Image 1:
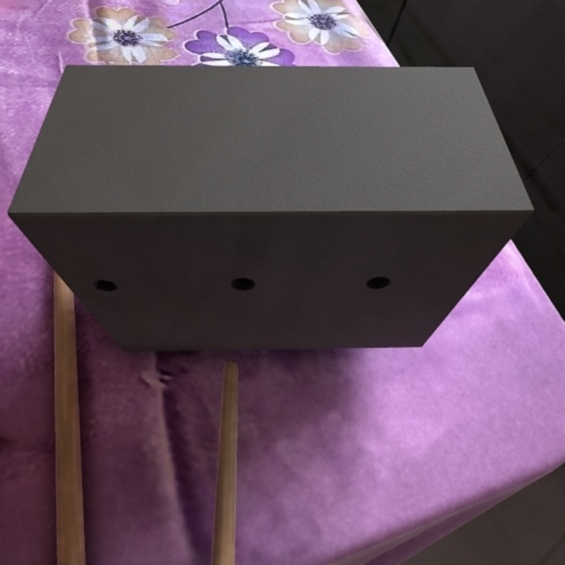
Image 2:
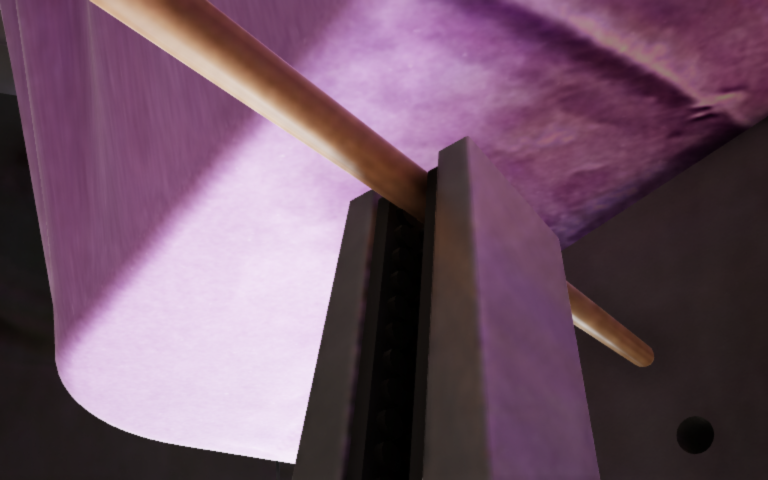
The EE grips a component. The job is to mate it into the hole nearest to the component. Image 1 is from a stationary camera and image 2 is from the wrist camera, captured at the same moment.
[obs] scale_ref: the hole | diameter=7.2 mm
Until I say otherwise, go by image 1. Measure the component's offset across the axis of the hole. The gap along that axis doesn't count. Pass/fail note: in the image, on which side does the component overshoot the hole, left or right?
Left
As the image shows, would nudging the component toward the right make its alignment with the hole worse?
No
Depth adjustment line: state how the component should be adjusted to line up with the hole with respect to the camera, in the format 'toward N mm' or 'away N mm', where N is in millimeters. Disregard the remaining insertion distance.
toward 8 mm
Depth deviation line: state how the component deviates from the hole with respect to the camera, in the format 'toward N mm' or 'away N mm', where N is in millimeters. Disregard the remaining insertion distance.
away 8 mm
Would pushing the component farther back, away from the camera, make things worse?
Yes
